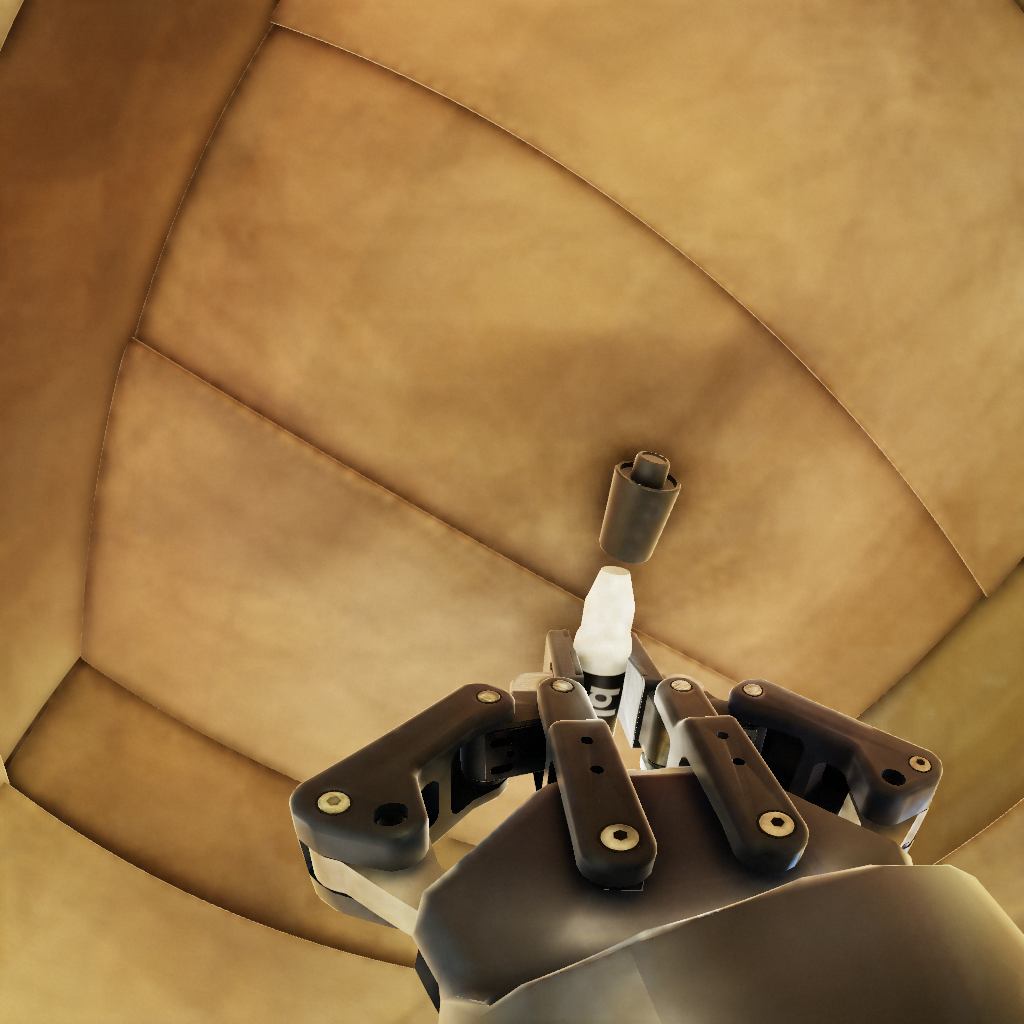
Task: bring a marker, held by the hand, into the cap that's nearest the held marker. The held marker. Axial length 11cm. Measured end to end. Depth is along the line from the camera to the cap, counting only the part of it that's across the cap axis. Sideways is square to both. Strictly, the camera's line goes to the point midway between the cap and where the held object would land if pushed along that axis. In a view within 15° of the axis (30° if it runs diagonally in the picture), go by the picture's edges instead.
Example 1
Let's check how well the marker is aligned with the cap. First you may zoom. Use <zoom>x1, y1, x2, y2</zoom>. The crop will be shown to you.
<zoom>510, 450, 780, 720</zoom>
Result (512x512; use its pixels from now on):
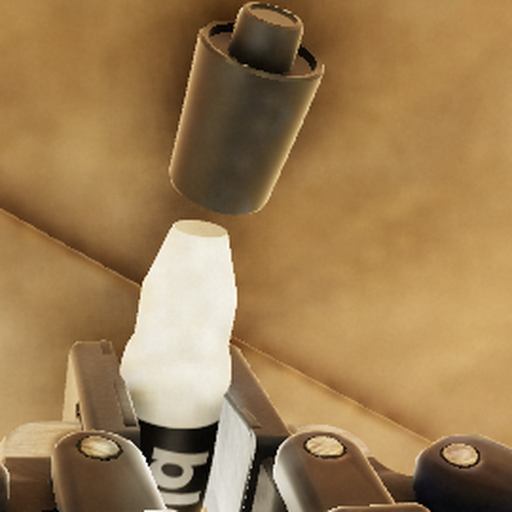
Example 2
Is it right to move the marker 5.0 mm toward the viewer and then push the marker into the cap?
No. That move goes the wrong way. Swing the marker's back end 10° to the left and 15° away from the viewer, pivoting on its leading end. Shift the marker 5.0 mm away from the viewer. Then push it straight in.
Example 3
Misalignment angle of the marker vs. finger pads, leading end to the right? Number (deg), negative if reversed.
2
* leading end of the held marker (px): (200,228)
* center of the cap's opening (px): (218,185)
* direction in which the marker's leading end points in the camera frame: [0.10, -0.97, -0.20]
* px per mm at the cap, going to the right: 6.7
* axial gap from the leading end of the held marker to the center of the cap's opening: 5.1 mm
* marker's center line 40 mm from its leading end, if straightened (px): (132,417)
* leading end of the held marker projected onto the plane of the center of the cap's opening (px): (210,200)
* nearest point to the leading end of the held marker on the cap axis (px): (208,212)
